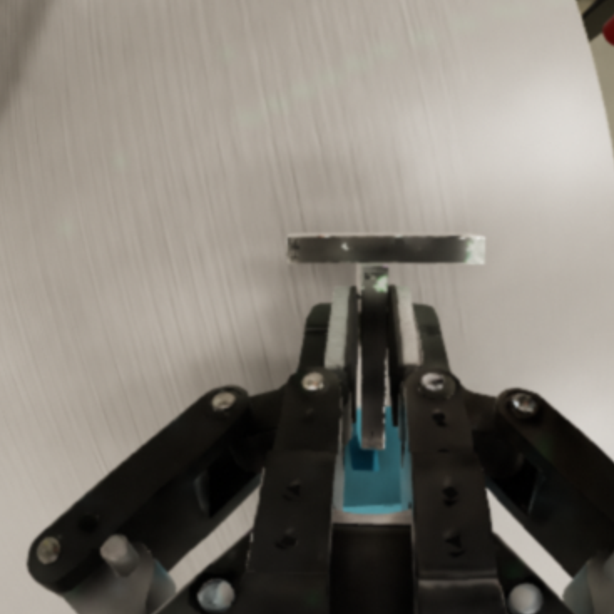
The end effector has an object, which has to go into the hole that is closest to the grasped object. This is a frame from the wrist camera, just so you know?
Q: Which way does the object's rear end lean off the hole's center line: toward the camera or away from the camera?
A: Away
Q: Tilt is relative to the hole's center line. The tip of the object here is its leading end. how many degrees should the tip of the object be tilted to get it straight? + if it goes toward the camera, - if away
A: -23°
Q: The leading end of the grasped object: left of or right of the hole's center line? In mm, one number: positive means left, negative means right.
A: -2.3
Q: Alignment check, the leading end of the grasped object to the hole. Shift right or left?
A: Left
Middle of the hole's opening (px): [363, 453]
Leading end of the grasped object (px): [370, 440]
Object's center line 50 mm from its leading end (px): [371, 291]
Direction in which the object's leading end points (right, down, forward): [0.01, 0.95, 0.31]
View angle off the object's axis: 61 degrees
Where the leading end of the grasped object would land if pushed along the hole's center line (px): [369, 453]
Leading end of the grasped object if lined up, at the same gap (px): [363, 439]
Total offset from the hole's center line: 2.3 mm
